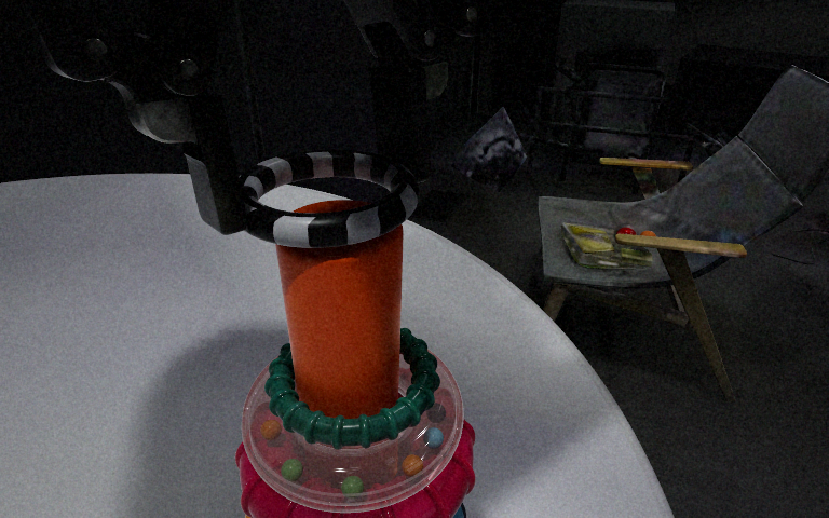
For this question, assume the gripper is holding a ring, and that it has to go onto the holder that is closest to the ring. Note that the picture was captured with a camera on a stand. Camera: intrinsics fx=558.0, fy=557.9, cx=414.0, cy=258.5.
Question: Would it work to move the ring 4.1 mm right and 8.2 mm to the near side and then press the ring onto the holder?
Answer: Yes. It's already straight, so go ahead.

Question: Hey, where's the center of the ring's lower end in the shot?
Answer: (325, 207)

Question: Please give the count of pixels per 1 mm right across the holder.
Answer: 3.2

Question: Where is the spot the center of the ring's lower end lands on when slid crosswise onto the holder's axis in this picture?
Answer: (338, 218)

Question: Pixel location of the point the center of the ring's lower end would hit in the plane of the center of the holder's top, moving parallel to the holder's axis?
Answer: (325, 211)

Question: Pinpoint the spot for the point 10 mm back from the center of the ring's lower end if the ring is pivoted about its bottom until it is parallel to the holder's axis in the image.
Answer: (323, 179)
